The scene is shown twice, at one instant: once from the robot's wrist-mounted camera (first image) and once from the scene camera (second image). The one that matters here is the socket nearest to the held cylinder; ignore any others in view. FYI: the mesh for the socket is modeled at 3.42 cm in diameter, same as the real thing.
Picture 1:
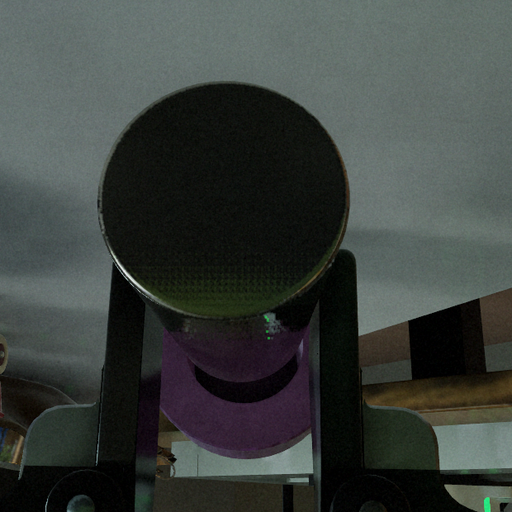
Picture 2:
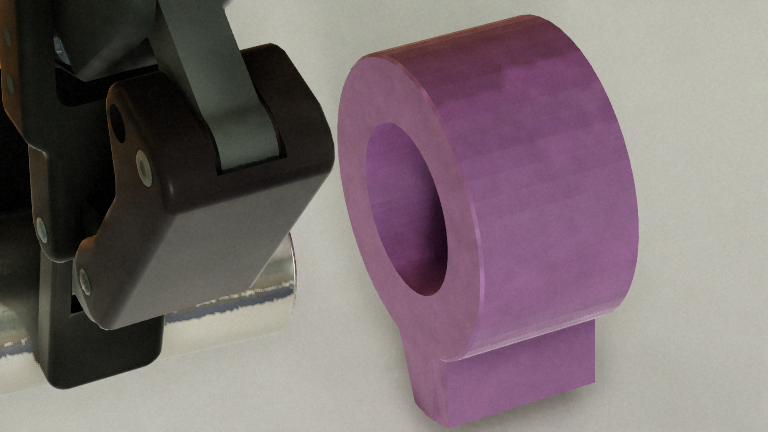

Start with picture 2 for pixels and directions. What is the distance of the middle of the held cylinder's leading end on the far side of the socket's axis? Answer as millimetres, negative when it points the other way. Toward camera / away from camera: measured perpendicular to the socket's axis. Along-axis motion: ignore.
-0.6
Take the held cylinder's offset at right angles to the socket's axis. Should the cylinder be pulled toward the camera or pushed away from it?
pushed
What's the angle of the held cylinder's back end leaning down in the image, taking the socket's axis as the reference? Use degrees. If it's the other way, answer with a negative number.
-3
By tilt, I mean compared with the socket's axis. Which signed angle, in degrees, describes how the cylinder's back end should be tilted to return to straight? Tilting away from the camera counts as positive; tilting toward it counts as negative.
+4°
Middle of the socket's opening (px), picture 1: (244, 344)
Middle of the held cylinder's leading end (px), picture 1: (240, 317)
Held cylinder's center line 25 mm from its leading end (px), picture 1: (237, 294)
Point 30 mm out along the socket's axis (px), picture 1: (241, 315)
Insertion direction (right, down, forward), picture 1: [0.03, 0.28, 0.96]
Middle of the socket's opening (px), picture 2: (405, 209)
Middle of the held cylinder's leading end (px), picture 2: (259, 248)
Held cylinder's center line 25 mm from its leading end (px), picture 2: (136, 275)
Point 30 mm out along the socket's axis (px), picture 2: (262, 249)
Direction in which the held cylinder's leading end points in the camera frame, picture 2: [0.88, -0.19, 0.44]
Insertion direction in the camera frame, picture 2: [0.89, -0.25, 0.38]
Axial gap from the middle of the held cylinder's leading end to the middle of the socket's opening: 30.7 mm
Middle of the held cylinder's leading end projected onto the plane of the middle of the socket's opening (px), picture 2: (406, 207)
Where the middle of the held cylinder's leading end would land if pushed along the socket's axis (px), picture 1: (243, 346)
